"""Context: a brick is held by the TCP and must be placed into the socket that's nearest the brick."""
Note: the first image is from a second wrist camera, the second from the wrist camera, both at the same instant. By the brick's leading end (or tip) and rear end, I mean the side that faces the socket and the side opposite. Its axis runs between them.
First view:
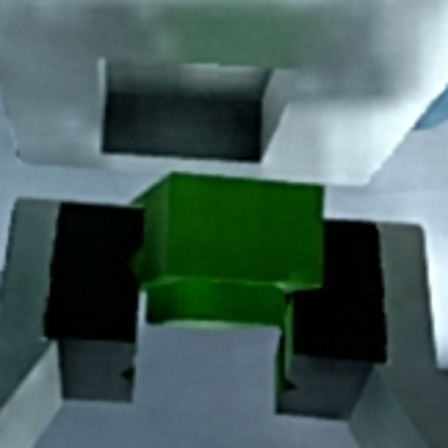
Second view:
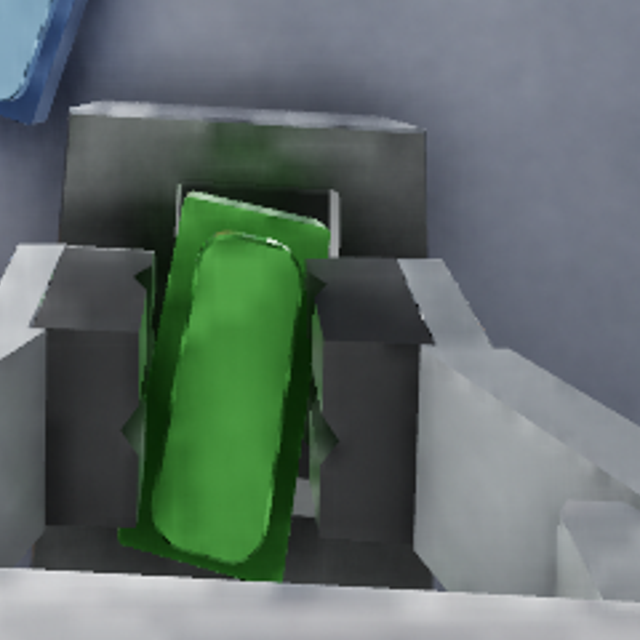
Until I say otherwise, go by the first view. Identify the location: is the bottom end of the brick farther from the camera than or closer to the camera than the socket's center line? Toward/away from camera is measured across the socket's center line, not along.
farther

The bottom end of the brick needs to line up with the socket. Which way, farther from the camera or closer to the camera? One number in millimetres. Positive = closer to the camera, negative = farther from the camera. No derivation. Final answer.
+1.5

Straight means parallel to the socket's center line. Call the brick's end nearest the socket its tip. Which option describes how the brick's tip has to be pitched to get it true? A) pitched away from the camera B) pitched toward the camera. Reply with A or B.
A

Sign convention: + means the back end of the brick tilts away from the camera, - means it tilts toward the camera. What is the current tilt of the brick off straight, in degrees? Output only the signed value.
+6

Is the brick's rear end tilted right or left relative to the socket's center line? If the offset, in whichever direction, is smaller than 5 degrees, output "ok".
ok

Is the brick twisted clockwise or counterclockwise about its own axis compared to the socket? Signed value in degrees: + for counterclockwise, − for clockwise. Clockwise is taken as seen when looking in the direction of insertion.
-9

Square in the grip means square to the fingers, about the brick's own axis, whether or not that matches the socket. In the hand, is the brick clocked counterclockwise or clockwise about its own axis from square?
clockwise
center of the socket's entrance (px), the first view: [189, 117]
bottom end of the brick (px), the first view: [213, 196]
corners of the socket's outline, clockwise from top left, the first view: [98, 57], [303, 70], [260, 164], [100, 153]
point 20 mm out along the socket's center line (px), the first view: [181, 293]
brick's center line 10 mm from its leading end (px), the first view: [210, 287]
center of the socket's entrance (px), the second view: [253, 341]
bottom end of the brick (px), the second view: [228, 353]
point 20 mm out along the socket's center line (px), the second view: [262, 412]
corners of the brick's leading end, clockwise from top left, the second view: [187, 189], [321, 220], [275, 541], [126, 499]
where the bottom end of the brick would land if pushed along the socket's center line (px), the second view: [227, 328]
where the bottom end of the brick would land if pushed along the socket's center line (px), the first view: [216, 122]
